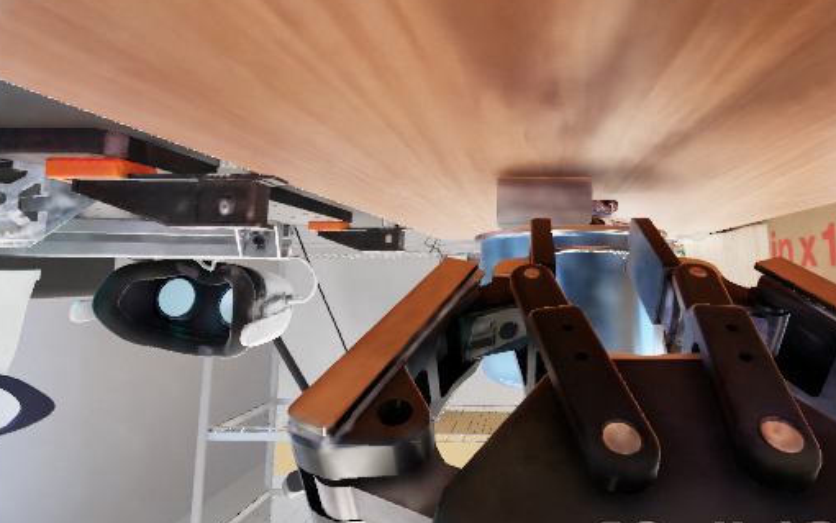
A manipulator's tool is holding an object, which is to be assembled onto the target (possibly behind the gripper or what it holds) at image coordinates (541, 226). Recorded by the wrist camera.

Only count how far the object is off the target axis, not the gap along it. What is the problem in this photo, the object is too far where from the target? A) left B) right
B
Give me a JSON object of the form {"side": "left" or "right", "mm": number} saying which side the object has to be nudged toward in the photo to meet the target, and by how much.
{"side": "left", "mm": 13.6}
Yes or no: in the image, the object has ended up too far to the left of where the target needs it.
No
